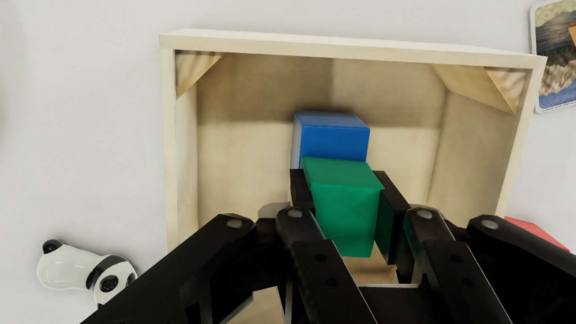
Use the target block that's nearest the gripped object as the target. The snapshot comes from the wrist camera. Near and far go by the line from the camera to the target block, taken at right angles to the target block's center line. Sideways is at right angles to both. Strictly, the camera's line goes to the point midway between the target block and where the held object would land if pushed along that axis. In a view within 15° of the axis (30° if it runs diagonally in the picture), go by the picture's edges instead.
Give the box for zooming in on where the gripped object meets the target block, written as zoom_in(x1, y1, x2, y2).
zoom_in(230, 70, 460, 300)
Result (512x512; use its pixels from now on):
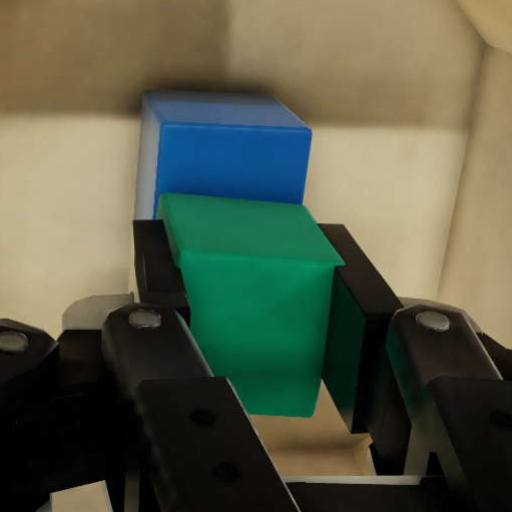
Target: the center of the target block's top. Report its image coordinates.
[222, 272]
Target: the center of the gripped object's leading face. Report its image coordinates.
[221, 269]
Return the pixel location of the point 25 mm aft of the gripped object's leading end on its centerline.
[246, 330]
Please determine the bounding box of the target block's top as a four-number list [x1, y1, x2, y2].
[137, 122, 315, 404]
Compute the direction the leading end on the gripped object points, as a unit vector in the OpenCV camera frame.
[-0.08, -0.35, 0.93]
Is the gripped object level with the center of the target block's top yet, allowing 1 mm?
Yes
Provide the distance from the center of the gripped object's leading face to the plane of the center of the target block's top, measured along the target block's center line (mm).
0.7 mm
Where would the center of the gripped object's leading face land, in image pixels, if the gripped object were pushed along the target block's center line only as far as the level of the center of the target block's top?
[221, 267]
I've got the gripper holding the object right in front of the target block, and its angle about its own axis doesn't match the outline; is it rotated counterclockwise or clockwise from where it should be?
It's rotated 3° clockwise from where it should be.
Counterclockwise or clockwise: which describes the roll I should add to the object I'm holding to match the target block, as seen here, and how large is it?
Counterclockwise, 3°.
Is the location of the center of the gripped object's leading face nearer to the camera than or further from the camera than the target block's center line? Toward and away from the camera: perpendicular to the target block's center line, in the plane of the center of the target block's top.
Nearer
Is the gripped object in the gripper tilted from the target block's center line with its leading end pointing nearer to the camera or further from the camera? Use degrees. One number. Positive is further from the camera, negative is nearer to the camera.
-1
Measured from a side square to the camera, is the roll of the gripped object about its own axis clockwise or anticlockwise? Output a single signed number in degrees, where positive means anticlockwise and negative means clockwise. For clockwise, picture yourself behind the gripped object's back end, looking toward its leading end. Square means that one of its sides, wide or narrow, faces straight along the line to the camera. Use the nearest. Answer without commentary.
-29
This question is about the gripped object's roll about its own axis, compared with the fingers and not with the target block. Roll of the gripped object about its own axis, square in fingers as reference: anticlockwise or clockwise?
Clockwise
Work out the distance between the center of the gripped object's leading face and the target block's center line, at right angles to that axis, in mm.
1.0 mm
